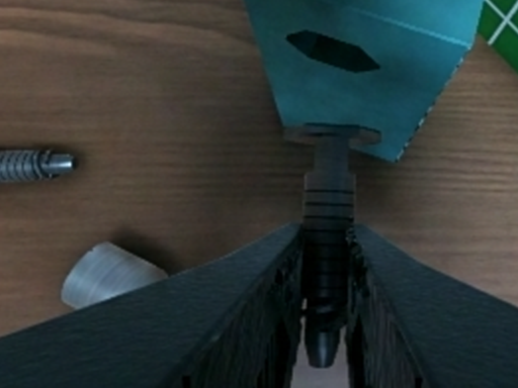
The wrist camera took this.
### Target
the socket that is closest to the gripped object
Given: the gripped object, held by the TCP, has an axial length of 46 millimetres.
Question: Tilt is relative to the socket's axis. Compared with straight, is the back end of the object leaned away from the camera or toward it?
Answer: Away from the camera
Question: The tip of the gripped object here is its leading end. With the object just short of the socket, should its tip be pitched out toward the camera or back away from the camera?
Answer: Back away from the camera
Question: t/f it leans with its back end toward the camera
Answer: false
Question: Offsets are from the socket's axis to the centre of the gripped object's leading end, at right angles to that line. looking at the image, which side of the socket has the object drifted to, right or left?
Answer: right
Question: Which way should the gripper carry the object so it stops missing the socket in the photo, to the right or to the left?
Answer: It should carry it to the left.
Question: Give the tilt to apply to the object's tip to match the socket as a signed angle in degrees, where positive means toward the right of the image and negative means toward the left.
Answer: +17°
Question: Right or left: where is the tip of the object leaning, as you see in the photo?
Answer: left
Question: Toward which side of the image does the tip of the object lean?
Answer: Left
